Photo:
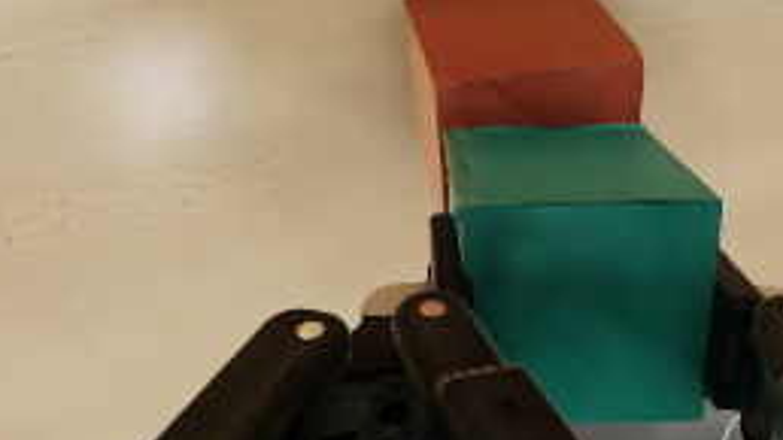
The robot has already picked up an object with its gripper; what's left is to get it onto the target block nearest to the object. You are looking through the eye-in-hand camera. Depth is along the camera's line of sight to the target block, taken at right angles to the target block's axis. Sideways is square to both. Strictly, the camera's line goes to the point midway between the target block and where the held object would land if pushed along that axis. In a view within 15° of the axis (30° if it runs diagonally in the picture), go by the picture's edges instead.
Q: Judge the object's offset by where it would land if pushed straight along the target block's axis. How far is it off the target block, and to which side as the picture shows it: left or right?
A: 5.5 mm to the left
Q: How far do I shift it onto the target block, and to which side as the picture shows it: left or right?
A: 5.5 mm to the right
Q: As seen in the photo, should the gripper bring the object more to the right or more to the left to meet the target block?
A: It should bring it more to the right.
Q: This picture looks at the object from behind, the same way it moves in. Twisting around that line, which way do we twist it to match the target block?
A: Counterclockwise.
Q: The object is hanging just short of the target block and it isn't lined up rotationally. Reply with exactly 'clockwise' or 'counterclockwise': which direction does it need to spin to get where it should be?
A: counterclockwise
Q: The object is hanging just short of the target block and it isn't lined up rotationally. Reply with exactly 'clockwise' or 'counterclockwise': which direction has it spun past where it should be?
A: clockwise
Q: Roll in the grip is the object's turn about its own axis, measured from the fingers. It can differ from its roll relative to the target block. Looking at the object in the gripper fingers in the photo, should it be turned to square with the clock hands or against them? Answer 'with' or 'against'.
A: with
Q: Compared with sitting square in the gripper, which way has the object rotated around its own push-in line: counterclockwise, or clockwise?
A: It has rotated counterclockwise, by 2 degrees.
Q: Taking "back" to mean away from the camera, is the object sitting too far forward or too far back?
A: too far back
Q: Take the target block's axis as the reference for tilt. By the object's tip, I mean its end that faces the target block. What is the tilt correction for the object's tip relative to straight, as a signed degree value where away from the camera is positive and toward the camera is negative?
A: -19°
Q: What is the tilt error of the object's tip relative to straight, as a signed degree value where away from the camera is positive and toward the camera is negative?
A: +19°
